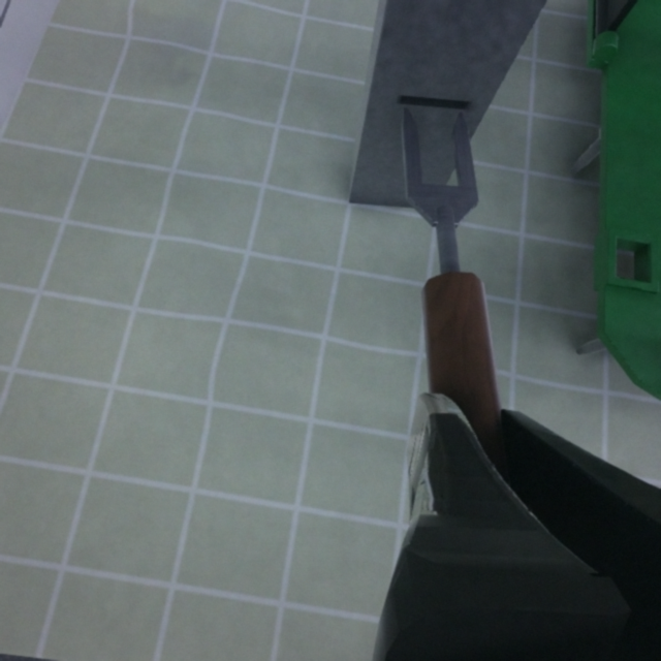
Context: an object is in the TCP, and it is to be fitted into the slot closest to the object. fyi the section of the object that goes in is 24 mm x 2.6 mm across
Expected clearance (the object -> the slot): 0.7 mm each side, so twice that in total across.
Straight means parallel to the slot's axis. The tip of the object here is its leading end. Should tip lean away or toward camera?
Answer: toward
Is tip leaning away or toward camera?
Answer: away
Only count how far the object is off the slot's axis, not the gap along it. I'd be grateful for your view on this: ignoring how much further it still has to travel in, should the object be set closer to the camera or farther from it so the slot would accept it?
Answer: farther
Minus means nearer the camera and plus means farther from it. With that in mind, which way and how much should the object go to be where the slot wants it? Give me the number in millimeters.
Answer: +2 mm
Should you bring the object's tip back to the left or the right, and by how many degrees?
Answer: The right, 4°
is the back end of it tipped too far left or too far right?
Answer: right
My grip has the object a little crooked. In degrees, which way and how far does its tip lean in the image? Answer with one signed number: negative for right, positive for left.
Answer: 4°
